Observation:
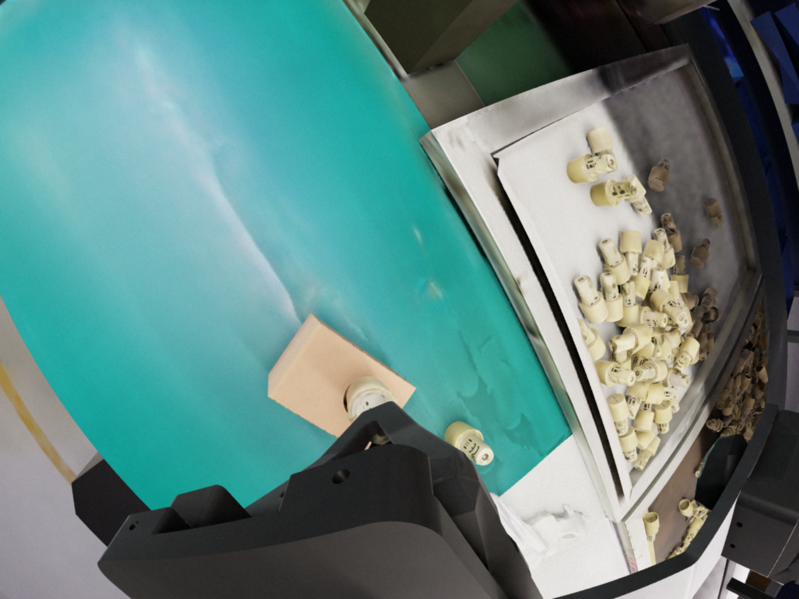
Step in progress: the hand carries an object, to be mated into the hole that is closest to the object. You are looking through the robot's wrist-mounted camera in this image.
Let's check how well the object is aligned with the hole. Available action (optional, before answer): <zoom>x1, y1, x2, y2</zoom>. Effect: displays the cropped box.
<zoom>300, 330, 420, 450</zoom>
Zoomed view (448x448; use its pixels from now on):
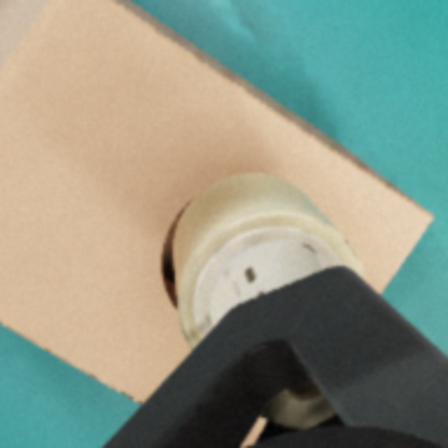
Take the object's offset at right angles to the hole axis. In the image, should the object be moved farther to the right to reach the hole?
Yes
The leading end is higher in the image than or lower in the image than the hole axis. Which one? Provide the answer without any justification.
higher
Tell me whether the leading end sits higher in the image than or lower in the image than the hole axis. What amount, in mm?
higher, 5.6 mm
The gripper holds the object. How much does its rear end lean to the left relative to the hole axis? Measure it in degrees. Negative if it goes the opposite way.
+5.7
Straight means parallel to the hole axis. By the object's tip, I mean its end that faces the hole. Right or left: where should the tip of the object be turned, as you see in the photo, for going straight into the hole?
left
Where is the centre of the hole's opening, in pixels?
[245, 258]
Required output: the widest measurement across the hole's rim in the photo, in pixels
172 px
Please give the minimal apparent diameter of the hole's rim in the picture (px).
156 px
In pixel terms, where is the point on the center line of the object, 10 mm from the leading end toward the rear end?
[260, 272]
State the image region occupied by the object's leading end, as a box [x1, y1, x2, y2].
[172, 171, 323, 314]
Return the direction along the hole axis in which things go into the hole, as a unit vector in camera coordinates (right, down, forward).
[-0.32, -0.07, 0.94]
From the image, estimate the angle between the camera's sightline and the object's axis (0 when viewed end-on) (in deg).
22.2 degrees
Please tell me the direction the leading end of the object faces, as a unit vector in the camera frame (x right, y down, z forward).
[-0.23, -0.11, 0.97]
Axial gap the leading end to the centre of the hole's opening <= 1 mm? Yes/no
no
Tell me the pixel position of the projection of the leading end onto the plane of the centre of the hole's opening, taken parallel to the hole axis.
[229, 221]
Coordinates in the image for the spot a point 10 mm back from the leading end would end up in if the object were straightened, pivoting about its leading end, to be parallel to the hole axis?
[268, 269]
